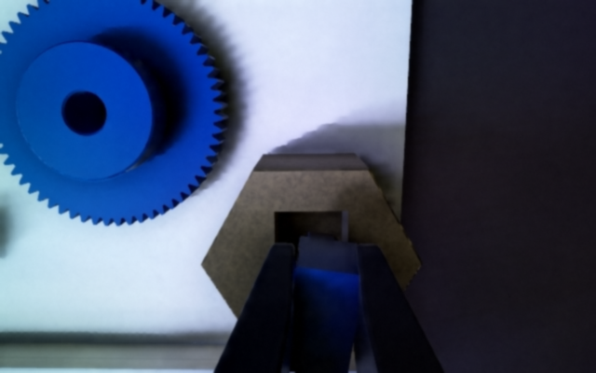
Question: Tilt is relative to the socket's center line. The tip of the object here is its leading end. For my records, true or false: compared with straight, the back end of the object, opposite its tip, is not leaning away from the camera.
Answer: False

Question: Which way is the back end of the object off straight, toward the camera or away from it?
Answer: Away from the camera, by 2°.

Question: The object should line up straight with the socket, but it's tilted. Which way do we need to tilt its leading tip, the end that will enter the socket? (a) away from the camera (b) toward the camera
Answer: a

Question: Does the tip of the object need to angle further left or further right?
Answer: Further left

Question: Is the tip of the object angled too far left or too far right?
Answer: Too far right

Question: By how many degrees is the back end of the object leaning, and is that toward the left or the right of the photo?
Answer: 2°, toward the left.

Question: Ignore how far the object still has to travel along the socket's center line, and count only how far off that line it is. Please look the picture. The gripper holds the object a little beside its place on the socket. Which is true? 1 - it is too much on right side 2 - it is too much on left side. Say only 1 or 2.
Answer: 1

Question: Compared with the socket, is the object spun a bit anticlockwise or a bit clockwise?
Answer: clockwise

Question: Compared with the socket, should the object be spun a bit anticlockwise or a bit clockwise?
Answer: anticlockwise
